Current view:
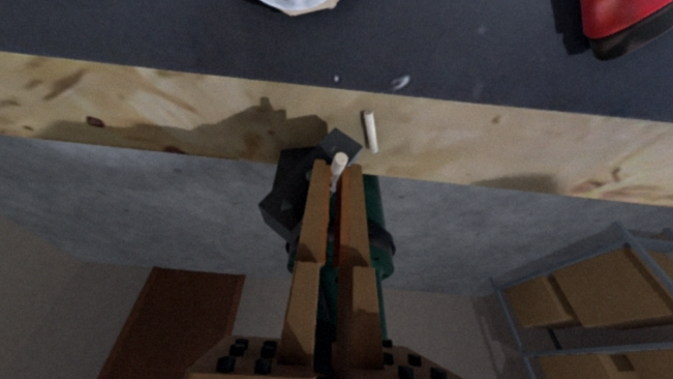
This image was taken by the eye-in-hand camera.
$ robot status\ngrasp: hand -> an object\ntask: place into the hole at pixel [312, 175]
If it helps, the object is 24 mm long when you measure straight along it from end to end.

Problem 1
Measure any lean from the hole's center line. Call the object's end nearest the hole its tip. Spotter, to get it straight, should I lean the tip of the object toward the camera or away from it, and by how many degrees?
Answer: Toward the camera, 4°
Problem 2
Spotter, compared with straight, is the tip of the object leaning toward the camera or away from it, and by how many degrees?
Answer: Away from the camera, 4°
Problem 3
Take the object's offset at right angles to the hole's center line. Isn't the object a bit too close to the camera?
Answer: Yes
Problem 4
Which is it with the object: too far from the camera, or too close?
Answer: Too close to the camera, 0.9 mm.
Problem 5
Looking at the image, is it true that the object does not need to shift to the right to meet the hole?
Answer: Yes
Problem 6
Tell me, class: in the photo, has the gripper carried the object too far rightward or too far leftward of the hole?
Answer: It has carried it too far rightward.
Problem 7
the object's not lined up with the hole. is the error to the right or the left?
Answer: to the right
